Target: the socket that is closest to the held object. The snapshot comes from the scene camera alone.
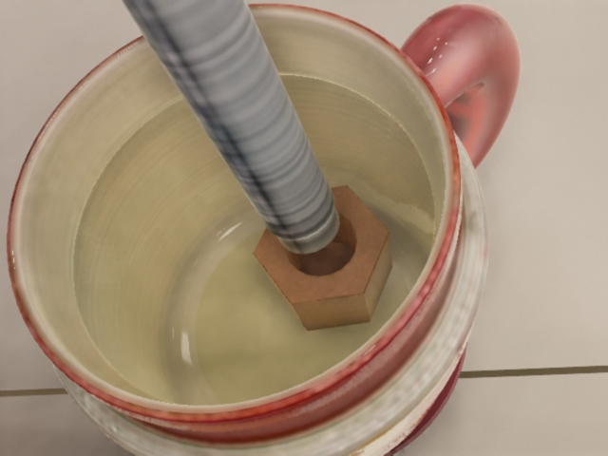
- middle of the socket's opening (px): [320, 241]
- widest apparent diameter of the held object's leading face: 61 px
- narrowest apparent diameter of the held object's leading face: 47 px
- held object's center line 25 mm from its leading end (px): [276, 166]
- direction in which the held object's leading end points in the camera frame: [0.31, 0.56, 0.77]
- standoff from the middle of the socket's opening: 11 mm
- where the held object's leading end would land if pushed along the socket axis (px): [317, 248]
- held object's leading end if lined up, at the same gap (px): [314, 223]
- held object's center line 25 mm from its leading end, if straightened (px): [292, 181]
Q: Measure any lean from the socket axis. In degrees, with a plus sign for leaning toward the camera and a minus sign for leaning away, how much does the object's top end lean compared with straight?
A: -12°
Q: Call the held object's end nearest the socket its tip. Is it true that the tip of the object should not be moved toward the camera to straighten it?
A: Yes
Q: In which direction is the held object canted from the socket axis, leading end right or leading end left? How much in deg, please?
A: right, 5°
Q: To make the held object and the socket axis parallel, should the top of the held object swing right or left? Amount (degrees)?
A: right, 5°
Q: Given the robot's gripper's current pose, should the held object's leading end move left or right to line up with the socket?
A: right
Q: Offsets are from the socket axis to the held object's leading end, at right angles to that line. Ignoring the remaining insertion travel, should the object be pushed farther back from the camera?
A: Yes.
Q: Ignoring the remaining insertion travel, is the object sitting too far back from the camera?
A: No.
